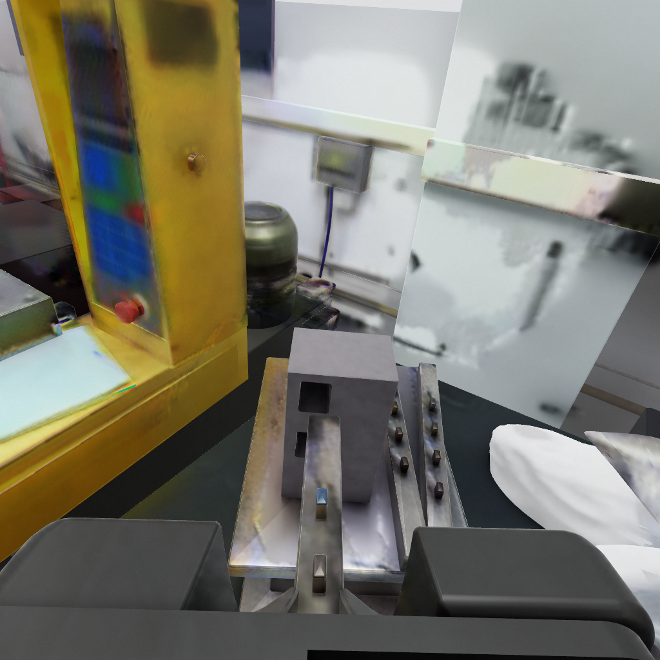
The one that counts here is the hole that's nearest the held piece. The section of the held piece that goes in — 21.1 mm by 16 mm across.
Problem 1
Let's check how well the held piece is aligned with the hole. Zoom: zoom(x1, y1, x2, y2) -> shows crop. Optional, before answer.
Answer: zoom(190, 300, 470, 580)
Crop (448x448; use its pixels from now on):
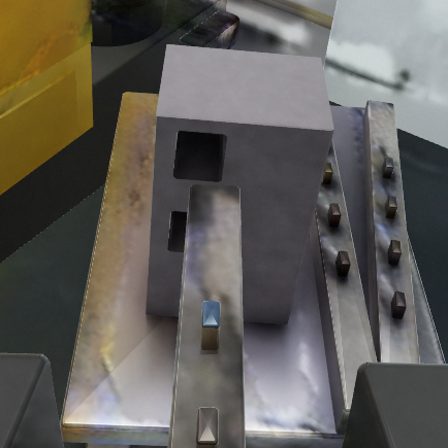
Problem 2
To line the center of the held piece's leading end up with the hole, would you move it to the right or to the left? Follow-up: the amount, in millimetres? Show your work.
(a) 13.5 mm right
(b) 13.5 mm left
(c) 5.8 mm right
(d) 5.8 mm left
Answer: Leading end at [214, 209], hole at [199, 157]
Gap along the axis ≈ 24.7 mm
Pushed straight in, it lands at [216, 157]
Its miss has a component of 16.4 px to the right
Scale that way ≈ 2.83 px/mm
Offset = 16.4 / 2.83 = 5.8 mm
Answer: d
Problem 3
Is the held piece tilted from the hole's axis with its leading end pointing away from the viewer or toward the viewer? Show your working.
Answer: If it were straight, the held piece would be seen about 46° from end-on
It's seen about 40° from end-on
Its back end leans 46 - 40 = 6° toward the viewer, so its leading end points away from the viewer
Answer: away
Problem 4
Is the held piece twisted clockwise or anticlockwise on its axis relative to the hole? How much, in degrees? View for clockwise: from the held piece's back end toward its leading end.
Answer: 4 deg anticlockwise
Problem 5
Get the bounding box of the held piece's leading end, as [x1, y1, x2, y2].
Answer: [189, 182, 240, 235]
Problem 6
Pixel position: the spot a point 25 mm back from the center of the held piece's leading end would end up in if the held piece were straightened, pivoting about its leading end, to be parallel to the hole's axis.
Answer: [211, 272]
